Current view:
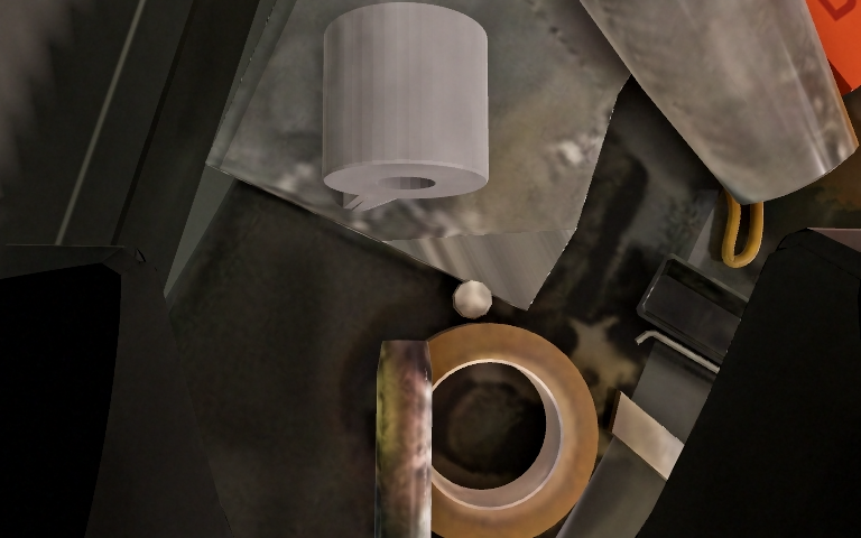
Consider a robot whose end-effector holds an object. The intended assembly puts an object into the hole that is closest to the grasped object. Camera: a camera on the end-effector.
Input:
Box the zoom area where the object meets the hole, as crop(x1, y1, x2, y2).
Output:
crop(180, 40, 610, 470)
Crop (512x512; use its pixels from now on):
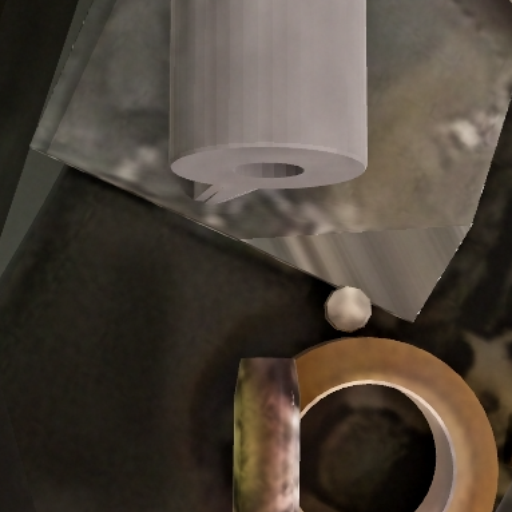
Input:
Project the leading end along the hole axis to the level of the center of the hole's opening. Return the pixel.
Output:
(268, 174)
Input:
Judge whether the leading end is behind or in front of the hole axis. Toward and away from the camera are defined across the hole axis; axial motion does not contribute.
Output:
behind
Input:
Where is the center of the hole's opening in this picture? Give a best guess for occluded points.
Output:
(268, 170)
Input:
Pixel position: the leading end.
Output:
(267, 359)
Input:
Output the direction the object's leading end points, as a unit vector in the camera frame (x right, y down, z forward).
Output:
[0.01, -0.99, 0.17]
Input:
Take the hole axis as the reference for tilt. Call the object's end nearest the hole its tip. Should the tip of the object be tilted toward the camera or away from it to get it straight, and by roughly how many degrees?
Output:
Toward the camera, 5°
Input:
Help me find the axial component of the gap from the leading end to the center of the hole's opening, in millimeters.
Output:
31
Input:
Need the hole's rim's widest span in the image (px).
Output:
71
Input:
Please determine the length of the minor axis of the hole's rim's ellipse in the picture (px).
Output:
15
